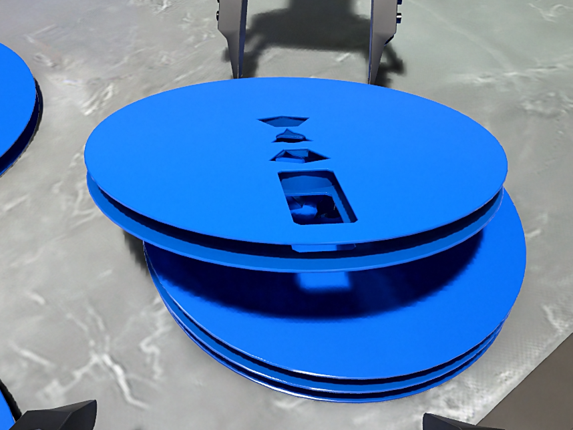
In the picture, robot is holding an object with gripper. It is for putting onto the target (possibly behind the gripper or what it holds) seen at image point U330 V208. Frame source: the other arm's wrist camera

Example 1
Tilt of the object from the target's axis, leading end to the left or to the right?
right
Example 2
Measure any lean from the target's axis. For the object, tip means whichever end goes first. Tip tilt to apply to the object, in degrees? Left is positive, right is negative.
+5°
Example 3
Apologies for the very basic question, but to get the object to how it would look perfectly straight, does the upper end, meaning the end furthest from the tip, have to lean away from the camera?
No
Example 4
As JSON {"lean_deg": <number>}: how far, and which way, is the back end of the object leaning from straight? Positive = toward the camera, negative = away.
{"lean_deg": -17}
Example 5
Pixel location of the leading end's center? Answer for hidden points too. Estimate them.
(290, 161)
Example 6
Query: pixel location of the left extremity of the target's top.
(147, 181)
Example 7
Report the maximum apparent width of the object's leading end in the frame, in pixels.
414
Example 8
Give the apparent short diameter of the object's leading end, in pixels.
175
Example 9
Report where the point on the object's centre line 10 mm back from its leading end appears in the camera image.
(290, 140)
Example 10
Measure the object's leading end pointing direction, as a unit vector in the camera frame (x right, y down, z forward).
[0.01, 0.90, 0.44]
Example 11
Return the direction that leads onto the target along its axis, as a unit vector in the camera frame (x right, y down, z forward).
[-0.02, 0.72, 0.69]
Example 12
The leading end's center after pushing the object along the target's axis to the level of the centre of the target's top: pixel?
(285, 204)
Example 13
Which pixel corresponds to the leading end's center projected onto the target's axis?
(338, 164)
